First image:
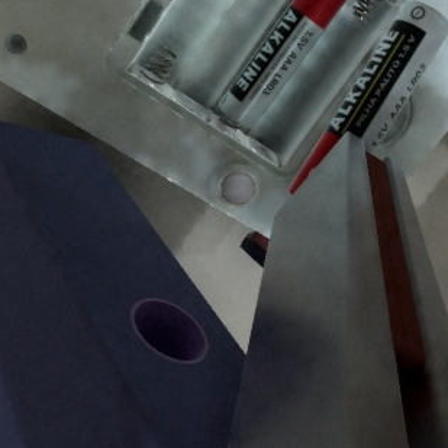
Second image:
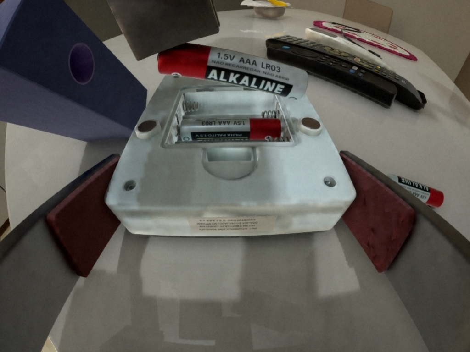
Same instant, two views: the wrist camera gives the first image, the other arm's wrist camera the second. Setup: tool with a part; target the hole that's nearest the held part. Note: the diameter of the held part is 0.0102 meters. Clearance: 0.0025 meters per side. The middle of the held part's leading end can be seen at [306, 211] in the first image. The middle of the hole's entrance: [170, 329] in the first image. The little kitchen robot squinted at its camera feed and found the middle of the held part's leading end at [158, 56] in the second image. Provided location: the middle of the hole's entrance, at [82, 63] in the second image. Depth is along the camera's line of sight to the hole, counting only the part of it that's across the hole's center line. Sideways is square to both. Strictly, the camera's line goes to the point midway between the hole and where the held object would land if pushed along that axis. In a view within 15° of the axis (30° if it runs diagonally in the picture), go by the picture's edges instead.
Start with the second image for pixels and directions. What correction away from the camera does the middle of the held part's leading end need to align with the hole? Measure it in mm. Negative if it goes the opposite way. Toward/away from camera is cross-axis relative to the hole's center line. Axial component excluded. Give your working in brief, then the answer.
The second image: leading end at [158, 56], hole at [82, 63]
The first image: leading end at [306, 211], hole at [170, 329]
Let g be the gap along the axis, d the offset away from the second image's camera, and s the offset downward in the second image
s ≈ 3.5 mm
In the second image it looks 21.6 mm out along the axis: 0.8 g + 0.6 d - 0.02 s = 21.6
In the first image it looks 7.5 mm across the axis (right is positive): -1.0 d - 0.03 s = 7.5
Solving: g = 32.8 mm, d = -7.6 mm
Answer: +7.6
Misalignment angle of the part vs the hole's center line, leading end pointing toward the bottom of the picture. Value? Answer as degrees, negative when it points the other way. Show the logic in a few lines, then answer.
Leading end at [158, 56]
30 mm back along its center line: [259, 73]
If it were straight, that would be at [263, 51]
The difference has a component of 22.7 px toward the bottom of the picture
At about 3.29 px/mm, that's 22.7 / 3.29 = 6.9 mm
Its tail end leans asin(6.9 / 30) = 13° that way, so its leading end points toward the top of the picture
Answer: -13
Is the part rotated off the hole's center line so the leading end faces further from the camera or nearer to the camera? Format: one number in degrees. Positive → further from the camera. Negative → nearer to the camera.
-3
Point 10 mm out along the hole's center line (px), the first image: [199, 289]
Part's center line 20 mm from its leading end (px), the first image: [362, 120]
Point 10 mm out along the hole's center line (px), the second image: [103, 57]
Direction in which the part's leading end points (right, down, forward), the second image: [-0.97, -0.13, -0.21]
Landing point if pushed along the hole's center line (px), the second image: [71, 76]
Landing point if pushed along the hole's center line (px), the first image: [208, 342]
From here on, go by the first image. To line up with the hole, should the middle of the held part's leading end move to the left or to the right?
Left
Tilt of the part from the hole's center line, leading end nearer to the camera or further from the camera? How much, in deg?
13 deg nearer
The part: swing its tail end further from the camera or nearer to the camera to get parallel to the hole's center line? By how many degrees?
13 deg nearer
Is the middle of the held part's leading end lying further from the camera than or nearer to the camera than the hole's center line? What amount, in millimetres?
4.1 mm further
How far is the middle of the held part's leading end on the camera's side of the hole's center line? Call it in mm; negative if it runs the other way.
-4.1
